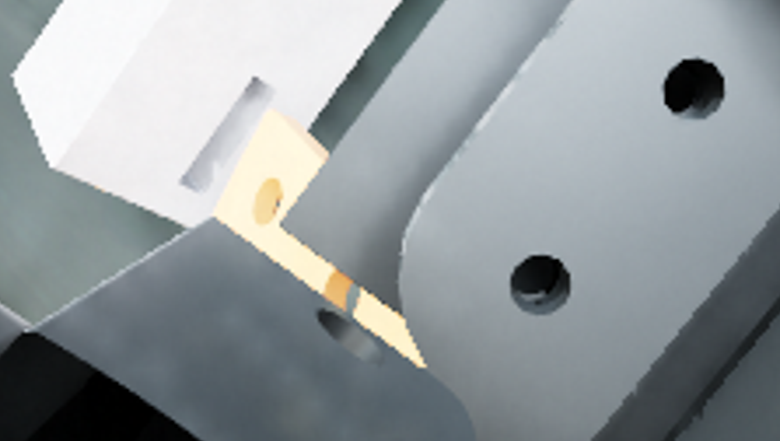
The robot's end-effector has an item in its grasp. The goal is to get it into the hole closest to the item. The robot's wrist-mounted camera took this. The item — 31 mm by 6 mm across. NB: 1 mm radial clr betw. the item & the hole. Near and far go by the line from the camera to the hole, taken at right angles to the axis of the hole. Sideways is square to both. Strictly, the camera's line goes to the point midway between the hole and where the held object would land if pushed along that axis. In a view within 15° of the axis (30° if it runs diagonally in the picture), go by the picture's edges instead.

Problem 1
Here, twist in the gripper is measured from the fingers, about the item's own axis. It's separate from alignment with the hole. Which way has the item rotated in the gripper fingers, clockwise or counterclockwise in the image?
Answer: Counterclockwise
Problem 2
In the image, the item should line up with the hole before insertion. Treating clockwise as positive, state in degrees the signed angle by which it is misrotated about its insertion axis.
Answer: -8°
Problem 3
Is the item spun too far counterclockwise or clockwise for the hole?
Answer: Counterclockwise
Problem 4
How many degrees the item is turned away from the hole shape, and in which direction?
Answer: 8° counterclockwise
